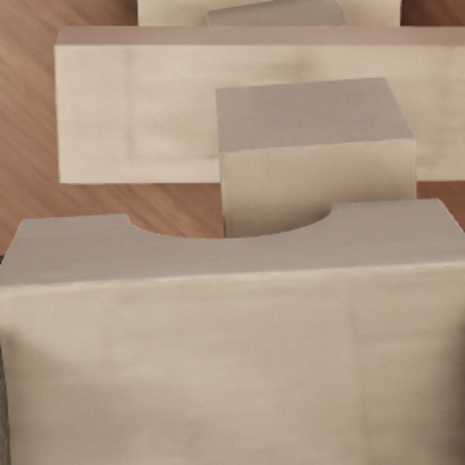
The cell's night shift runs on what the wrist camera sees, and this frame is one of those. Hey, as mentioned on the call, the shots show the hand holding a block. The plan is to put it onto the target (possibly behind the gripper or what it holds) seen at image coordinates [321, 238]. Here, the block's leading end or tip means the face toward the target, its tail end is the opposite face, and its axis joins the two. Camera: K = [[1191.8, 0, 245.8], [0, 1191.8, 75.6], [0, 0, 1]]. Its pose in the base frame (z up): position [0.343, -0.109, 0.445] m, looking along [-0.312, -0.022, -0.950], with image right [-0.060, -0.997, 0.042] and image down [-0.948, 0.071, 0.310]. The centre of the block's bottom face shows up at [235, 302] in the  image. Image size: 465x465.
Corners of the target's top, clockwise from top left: [216, 151], [418, 136], [421, 321], [229, 336]
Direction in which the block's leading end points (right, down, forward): [-0.04, -0.19, 0.98]
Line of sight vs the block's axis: 22°
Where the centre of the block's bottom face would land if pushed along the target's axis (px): [234, 288]
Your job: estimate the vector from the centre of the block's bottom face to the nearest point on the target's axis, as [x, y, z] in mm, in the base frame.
[7.1, -13.4, 0.0]
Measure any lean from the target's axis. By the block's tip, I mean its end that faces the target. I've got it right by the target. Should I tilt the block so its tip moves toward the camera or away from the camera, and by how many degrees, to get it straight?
Tip toward the camera, 7°
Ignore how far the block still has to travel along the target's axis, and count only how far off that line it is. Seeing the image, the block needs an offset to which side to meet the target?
The right
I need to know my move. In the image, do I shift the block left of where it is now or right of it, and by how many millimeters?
Right of it, 13.9 mm
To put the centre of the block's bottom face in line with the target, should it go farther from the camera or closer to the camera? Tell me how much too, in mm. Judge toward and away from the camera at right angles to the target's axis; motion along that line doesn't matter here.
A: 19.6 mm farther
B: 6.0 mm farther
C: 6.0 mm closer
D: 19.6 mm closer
C
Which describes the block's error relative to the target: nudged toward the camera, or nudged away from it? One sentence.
It's nudged away from the camera.
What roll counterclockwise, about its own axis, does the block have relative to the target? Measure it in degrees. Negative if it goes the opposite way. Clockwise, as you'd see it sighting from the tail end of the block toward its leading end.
-1
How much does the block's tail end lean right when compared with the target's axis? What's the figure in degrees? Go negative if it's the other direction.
1
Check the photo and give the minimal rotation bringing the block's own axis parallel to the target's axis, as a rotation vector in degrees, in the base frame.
[-1, -7, 0]
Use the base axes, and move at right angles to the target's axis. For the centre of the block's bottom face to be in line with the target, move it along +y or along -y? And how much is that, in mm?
-y, 13.4 mm
